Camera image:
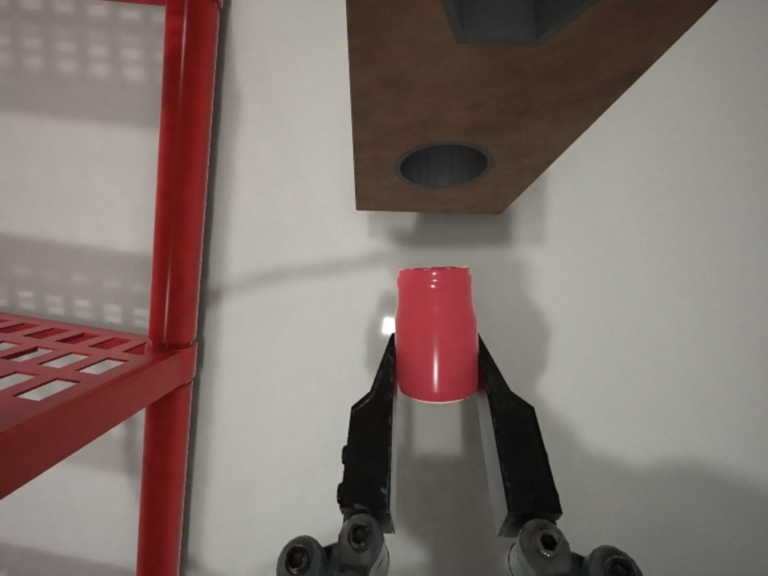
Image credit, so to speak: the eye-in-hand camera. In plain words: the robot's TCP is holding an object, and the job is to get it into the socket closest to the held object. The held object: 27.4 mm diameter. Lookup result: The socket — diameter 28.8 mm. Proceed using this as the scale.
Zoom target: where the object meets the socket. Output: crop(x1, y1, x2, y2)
crop(180, 70, 610, 500)
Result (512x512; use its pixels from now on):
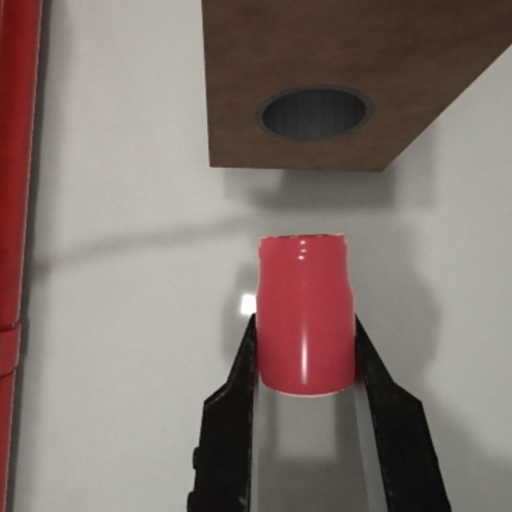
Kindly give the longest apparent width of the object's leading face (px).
86
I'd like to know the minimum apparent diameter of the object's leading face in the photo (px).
3
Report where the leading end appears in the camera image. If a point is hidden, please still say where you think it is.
(301, 235)
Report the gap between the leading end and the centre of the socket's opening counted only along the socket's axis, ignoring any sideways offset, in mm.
34
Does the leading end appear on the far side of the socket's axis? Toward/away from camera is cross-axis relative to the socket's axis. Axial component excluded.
yes
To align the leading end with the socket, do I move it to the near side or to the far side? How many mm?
3 mm to the near side
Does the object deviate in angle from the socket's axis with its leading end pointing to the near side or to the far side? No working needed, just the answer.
near side
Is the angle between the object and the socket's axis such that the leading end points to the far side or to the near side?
near side
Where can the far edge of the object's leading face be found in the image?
(302, 234)
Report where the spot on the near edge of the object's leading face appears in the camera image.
(301, 237)
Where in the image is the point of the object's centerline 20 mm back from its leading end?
(304, 306)
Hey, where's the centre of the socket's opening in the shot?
(313, 116)
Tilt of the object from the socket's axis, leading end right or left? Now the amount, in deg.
1° left
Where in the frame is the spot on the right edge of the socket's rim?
(366, 113)
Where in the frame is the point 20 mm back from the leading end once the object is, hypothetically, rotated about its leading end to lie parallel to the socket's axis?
(302, 308)
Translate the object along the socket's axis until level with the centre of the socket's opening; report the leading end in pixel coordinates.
(300, 122)
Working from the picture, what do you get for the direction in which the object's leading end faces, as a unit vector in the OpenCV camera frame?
[-0.05, -1.00, -0.08]
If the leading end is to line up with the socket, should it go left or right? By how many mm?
4 mm right
